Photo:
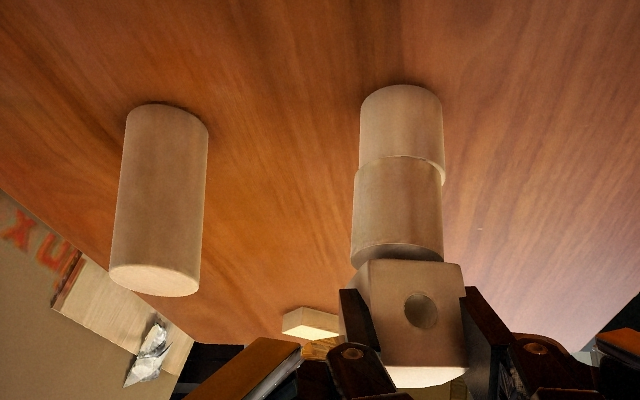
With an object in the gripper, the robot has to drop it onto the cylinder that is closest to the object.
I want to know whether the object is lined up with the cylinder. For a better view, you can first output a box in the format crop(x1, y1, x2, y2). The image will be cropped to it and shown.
crop(300, 180, 520, 400)
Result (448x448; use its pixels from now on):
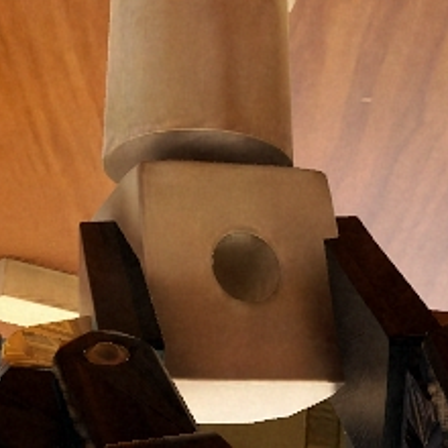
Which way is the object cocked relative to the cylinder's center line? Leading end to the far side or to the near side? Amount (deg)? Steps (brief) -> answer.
If it were straight, the object would be seen about 69° from end-on
It's seen about 70° from end-on
Its rear end leans 70 - 69 = 1° to the far side, so its leading end points to the near side
So: 1 degree to the near side
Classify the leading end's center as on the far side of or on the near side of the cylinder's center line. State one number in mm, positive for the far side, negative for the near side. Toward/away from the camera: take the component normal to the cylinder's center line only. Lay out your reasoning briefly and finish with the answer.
Leading end at [198, 198], cylinder at [196, 169]
Gap along the axis ≈ 3.4 mm
Pushed straight on, it lands at [198, 177]
Its miss has a component of 7.5 px to the far side
Scale that way ≈ 2.52 px/mm
Offset = 7.5 / 2.52 = 3.0 mm
So: 3.0
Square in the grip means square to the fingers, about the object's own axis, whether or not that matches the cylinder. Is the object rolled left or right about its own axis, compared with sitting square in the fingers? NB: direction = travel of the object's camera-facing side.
Right
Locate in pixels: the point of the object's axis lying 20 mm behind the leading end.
[212, 330]
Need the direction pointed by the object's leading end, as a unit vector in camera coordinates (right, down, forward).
[-0.03, -0.88, 0.48]
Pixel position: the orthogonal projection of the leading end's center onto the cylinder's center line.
[196, 190]
